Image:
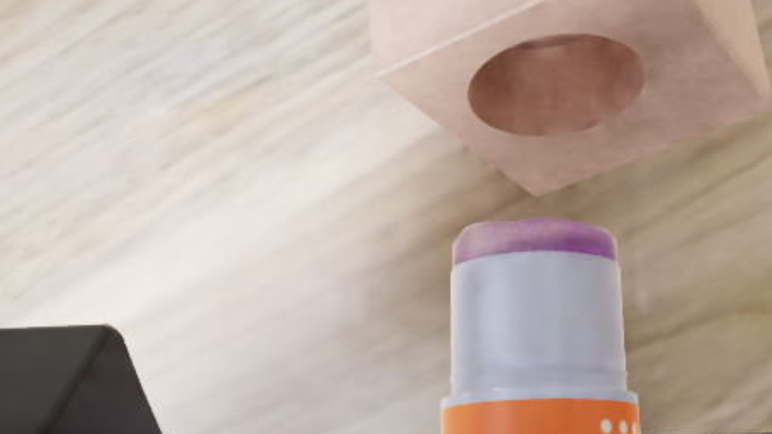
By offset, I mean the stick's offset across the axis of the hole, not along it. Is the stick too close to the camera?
Yes.
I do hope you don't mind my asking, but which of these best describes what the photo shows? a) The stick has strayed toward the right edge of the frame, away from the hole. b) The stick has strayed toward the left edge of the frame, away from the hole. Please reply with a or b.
b
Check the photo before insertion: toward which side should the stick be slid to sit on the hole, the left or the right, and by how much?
The right, 6.3 mm
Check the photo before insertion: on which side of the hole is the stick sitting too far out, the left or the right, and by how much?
The left, 6.3 mm
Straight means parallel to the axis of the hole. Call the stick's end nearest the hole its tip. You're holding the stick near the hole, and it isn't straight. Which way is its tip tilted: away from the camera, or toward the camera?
toward
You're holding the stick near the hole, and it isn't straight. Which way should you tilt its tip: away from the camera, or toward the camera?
away
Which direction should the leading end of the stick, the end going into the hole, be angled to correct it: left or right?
left
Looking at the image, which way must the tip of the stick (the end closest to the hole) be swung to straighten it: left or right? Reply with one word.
left
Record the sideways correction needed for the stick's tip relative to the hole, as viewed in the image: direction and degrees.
Left, 5°
